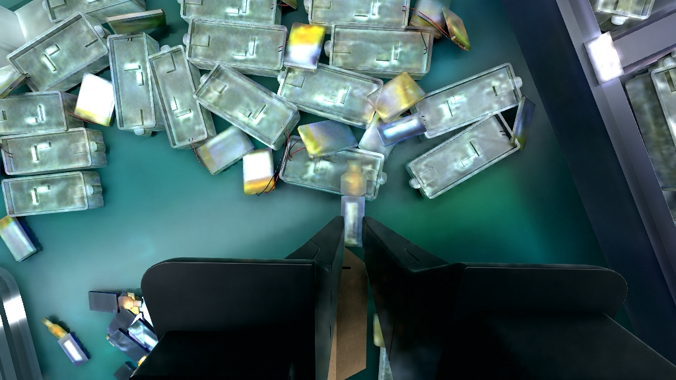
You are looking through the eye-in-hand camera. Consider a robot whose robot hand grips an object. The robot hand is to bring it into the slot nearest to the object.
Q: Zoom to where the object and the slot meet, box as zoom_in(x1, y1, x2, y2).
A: zoom_in(270, 160, 420, 310)
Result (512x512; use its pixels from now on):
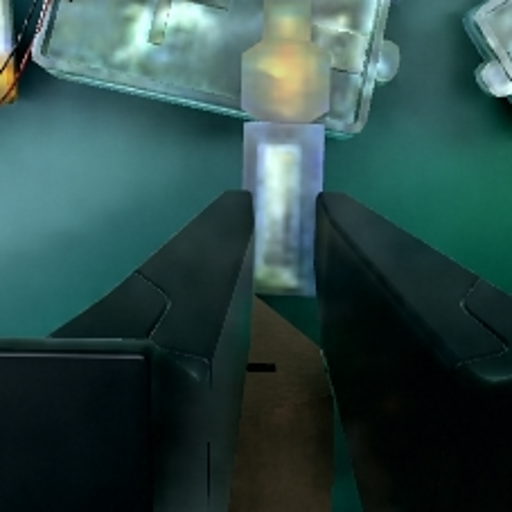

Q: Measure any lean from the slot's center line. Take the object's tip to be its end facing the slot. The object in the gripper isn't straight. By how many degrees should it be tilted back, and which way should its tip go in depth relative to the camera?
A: 2°, tip away from the camera

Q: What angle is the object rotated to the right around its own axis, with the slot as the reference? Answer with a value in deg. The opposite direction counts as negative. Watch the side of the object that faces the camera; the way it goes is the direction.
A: -6
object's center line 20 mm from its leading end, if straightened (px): (282, 161)
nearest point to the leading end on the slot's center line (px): (232, 305)
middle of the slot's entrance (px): (231, 367)

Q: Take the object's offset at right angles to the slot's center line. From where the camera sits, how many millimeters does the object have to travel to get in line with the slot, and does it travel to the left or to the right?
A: 7.0 mm, to the left
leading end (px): (279, 294)
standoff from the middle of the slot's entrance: 9.0 mm

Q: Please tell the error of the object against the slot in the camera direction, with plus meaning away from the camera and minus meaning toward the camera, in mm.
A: +5.3 mm

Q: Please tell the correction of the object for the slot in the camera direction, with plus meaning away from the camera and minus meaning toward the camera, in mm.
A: -5.3 mm
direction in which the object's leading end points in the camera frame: [-0.02, 1.00, 0.02]
